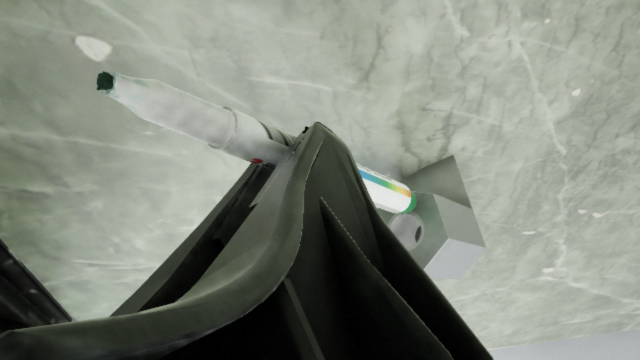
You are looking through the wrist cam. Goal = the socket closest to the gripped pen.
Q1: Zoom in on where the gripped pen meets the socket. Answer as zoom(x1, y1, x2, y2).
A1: zoom(310, 110, 460, 260)
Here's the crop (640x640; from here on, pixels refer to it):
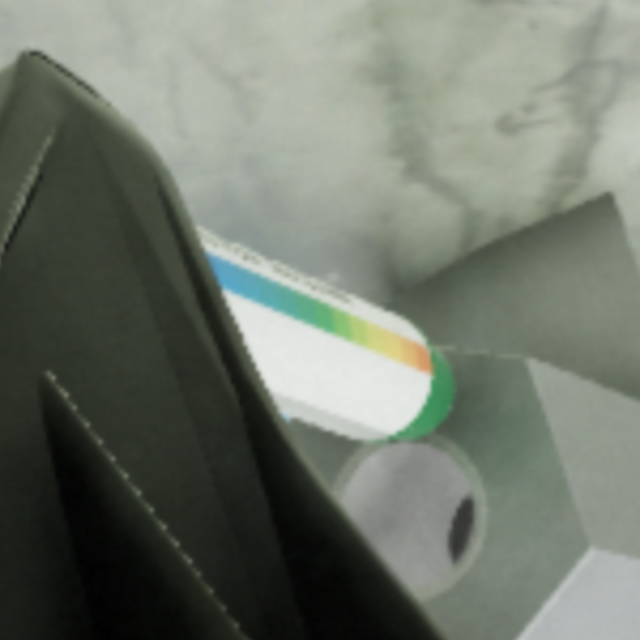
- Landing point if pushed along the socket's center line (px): [420, 394]
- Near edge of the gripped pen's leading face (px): [454, 403]
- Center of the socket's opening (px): [406, 514]
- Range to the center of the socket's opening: 20.9 cm
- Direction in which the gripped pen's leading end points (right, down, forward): [0.54, 0.20, 0.82]
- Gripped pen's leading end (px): [409, 391]
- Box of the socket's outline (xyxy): [340, 441, 473, 588]
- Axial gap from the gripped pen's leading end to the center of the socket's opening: 2.3 mm
